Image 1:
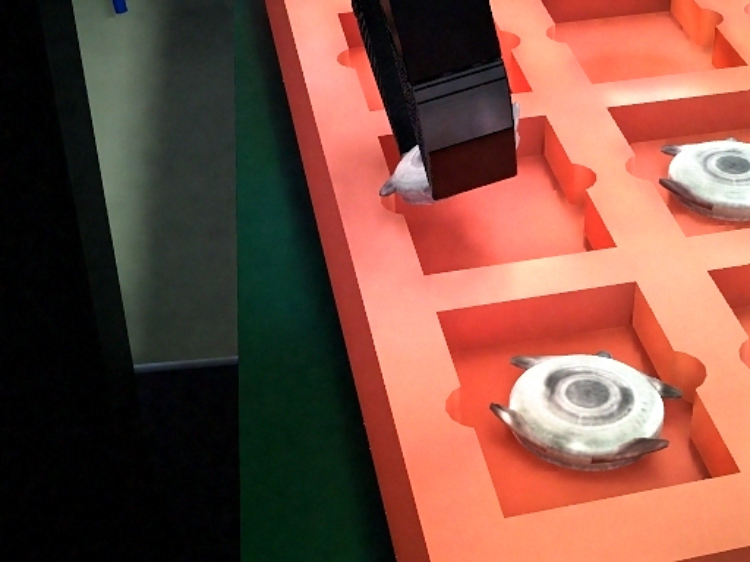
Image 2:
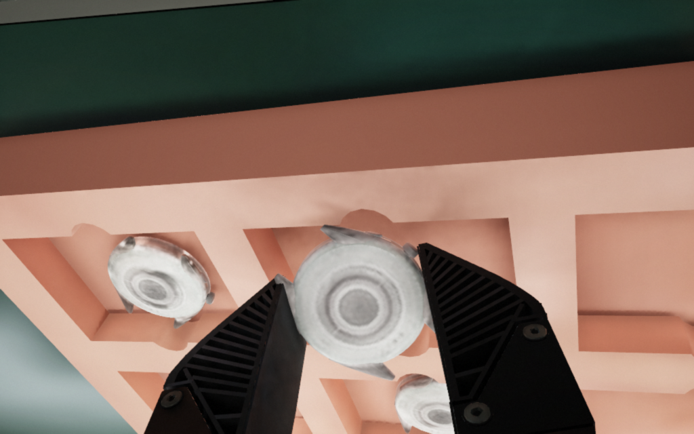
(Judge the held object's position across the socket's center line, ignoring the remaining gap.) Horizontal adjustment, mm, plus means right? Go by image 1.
9 mm
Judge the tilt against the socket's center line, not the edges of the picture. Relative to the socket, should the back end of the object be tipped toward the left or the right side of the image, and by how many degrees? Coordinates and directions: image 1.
Toward the right side, 27 degrees
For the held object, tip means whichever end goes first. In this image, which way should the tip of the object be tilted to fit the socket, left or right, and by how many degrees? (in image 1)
Left, 27 degrees
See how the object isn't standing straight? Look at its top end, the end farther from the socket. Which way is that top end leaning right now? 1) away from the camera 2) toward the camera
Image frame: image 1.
1
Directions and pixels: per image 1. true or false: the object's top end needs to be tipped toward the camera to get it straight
true
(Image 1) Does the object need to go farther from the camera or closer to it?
Farther from the camera, by 8 mm.
